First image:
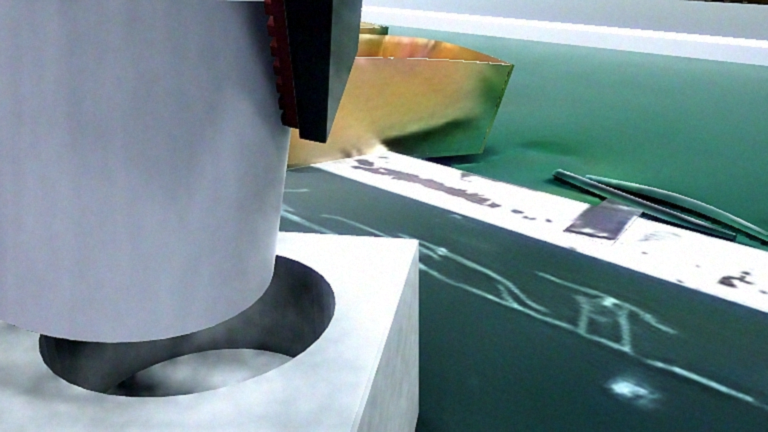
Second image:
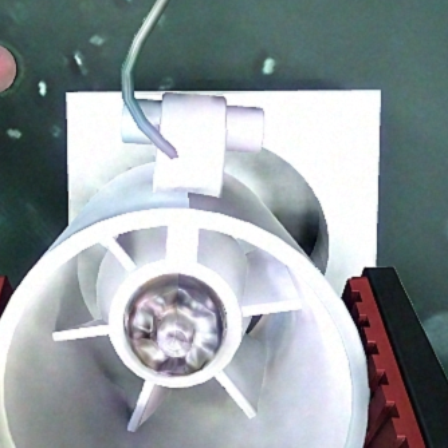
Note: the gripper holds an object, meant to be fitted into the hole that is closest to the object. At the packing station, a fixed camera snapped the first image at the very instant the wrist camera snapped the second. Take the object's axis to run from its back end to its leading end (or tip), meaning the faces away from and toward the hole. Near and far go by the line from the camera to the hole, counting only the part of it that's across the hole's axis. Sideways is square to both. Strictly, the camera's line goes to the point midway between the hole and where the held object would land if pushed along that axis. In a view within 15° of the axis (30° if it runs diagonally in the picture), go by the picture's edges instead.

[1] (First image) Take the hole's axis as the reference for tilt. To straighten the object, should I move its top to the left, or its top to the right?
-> Top to the left

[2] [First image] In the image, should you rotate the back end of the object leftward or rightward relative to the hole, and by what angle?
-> Leftward, 9.2°

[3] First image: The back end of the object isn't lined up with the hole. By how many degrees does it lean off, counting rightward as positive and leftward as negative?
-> +9.2°

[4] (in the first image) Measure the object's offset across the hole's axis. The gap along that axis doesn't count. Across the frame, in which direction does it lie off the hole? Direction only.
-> left

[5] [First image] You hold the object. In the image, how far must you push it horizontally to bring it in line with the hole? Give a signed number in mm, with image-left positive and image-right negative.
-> -10.8 mm

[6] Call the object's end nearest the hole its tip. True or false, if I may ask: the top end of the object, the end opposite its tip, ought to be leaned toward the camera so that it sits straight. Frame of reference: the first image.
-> False

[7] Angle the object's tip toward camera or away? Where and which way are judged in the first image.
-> toward

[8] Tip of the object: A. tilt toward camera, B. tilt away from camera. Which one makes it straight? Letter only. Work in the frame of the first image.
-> A
